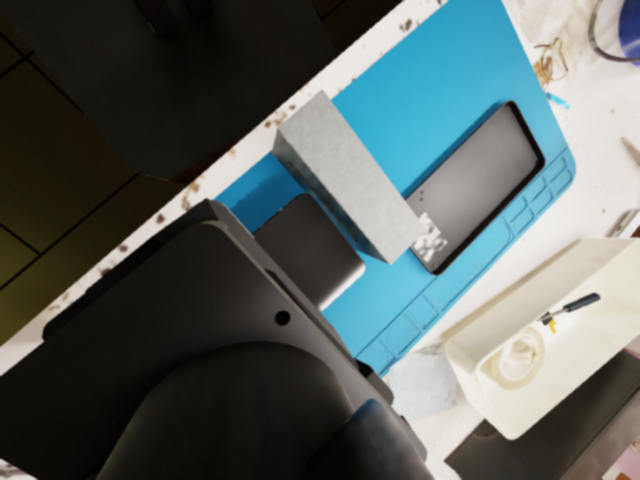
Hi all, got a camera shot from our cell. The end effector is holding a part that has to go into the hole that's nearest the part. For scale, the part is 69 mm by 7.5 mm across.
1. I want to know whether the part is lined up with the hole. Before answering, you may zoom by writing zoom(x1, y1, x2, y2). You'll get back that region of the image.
zoom(220, 120, 440, 340)
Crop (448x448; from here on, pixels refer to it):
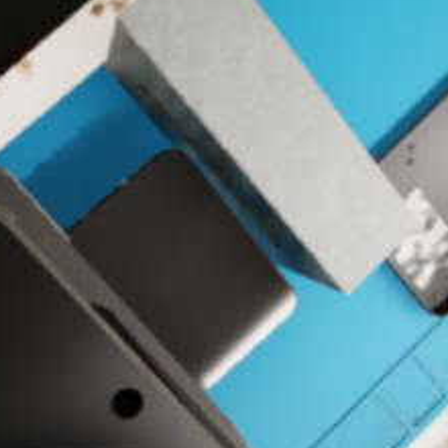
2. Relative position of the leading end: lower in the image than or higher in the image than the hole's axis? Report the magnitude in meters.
lower, 0.019 m
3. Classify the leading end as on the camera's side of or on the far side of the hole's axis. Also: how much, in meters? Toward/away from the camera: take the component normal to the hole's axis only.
Unclear from this view: probably between 0.002 m to the camera's side and 0.011 m to the far side. A closer look or another angle would help.
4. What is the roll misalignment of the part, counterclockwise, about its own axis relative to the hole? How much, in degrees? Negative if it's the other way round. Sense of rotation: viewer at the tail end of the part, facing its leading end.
0
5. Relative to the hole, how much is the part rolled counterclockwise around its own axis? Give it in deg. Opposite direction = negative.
0
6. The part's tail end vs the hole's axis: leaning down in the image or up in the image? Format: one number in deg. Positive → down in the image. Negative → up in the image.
-2
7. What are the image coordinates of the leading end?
(240,224)
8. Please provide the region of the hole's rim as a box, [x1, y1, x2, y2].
[138, 82, 284, 250]
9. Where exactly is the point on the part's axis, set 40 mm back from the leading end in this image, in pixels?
(147,306)
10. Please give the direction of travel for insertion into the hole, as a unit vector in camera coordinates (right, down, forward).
[0.72, -0.68, 0.09]
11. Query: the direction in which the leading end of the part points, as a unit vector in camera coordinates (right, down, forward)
[0.75, -0.65, 0.09]
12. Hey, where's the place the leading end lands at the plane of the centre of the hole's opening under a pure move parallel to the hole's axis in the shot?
(252,213)
